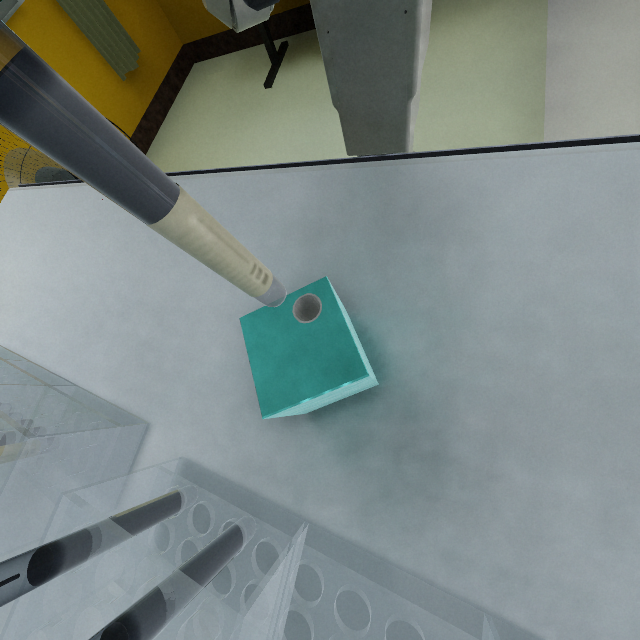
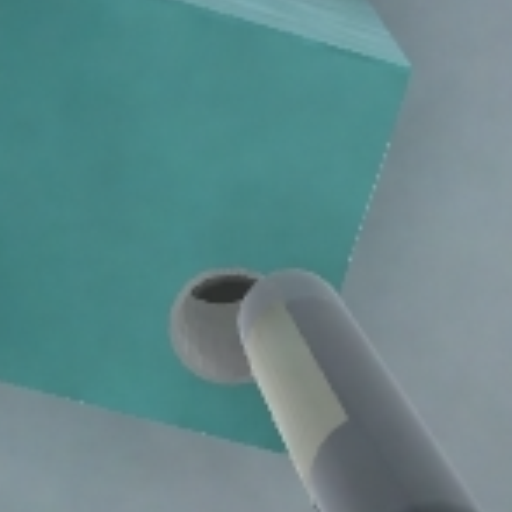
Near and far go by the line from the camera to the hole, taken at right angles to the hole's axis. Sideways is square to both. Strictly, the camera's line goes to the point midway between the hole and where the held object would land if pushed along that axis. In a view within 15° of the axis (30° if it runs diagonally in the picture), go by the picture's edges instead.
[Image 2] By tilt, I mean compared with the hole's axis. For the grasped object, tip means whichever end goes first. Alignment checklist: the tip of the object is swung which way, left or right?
left
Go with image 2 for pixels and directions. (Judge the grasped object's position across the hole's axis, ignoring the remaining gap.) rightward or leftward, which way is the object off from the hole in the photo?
rightward
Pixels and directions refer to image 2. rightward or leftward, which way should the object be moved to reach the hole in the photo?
leftward
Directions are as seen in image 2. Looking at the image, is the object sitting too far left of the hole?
No
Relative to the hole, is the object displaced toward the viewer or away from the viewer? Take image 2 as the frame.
Toward the viewer
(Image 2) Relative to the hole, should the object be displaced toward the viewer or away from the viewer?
Away from the viewer
